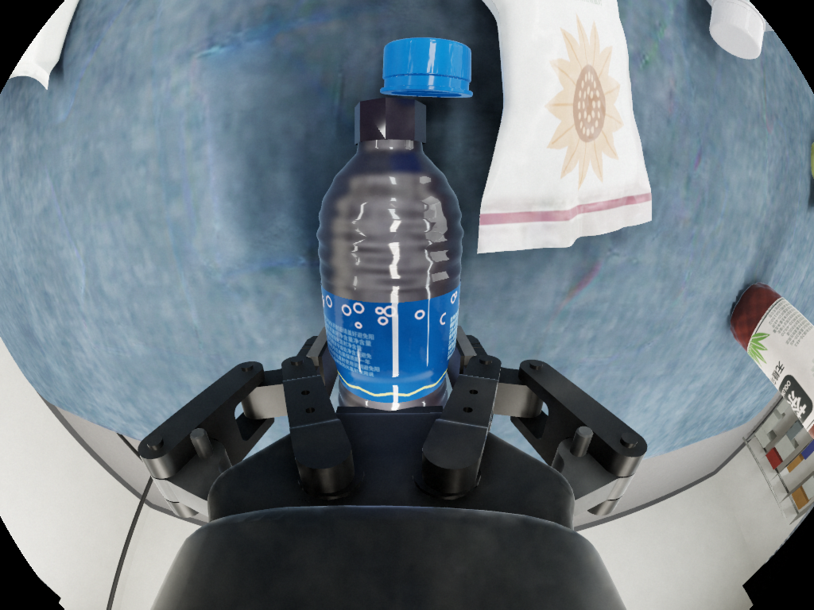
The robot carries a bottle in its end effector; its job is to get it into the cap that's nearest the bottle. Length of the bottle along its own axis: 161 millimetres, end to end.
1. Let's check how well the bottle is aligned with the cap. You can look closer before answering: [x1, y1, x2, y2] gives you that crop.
[280, 80, 530, 330]
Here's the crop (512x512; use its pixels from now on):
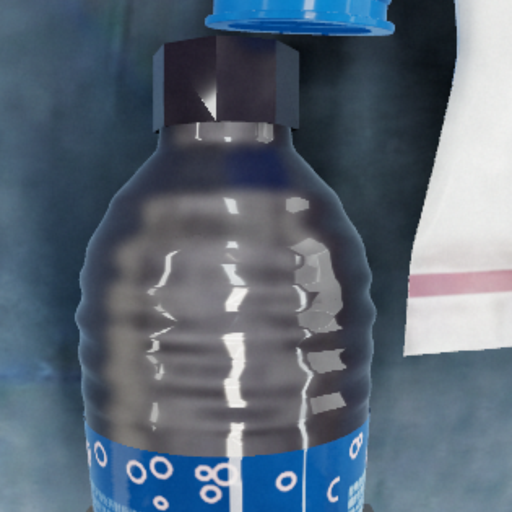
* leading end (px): (225, 52)
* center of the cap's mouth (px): (299, 27)
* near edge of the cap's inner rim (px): (304, 21)
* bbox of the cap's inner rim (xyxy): [228, 20, 372, 33]
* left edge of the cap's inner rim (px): (226, 26)
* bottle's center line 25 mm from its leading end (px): (225, 184)
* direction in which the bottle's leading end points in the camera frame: [0.00, -0.92, -0.39]
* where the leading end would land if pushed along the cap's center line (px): (225, 27)

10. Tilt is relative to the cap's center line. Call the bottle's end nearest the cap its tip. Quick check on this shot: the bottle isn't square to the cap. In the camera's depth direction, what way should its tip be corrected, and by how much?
Toward the camera, 11°

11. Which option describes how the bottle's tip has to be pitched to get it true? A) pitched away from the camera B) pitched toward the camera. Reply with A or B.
B

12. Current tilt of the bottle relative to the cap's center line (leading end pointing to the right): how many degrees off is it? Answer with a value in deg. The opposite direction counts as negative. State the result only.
-1

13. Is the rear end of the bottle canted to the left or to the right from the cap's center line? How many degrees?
right, 1°

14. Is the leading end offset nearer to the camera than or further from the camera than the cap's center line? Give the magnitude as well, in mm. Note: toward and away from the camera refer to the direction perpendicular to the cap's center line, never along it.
Can't tell exactly from this view: somewhere between 5.0 mm nearer and 8.0 mm further. A closer look or another angle would help.

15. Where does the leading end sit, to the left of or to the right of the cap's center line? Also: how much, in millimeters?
left, 13.0 mm
